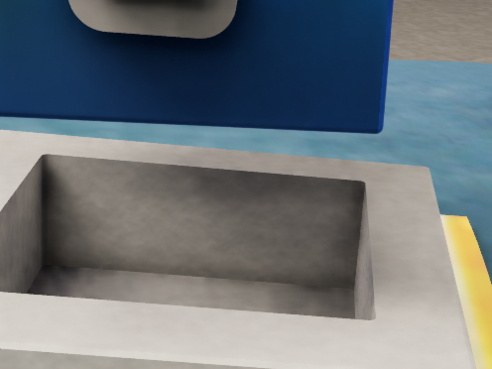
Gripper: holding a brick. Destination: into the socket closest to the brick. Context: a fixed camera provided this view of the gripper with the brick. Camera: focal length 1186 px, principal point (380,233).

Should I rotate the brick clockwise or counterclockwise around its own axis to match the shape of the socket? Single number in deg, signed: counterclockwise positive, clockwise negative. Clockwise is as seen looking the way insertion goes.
-3
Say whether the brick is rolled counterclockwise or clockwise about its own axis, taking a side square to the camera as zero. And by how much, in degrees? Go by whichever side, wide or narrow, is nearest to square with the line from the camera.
Clockwise, 4°
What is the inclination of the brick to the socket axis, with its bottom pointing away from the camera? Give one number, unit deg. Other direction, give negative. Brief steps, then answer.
If it were straight, the brick would be seen about 76° from end-on
It's seen about 75° from end-on
Its rear end leans 76 - 75 = 1° towards the camera, so its bottom points away from the camera
Answer: 1
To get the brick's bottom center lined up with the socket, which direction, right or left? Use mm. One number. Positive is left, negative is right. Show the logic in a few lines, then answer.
Bottom at (178,69), socket at (187,226)
Gap along the axis ≈ 29.2 mm
Pushed straight in, it lands at (171,230)
Its miss has a component of 15.2 px left
Scale that way ≈ 5.7 px/mm
Offset = 15.2 / 5.7 = 2.7 mm
Answer: -2.7
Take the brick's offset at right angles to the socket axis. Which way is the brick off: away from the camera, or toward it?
toward
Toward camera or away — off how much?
2.5 mm toward the camera.
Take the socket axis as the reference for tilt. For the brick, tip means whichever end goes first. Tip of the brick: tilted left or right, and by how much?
Right by 2°
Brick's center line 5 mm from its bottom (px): (179,39)
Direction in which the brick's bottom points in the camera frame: [-0.08, 0.92, 0.38]
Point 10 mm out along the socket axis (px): (189,173)
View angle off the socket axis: 68°
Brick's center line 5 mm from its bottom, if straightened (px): (179,39)
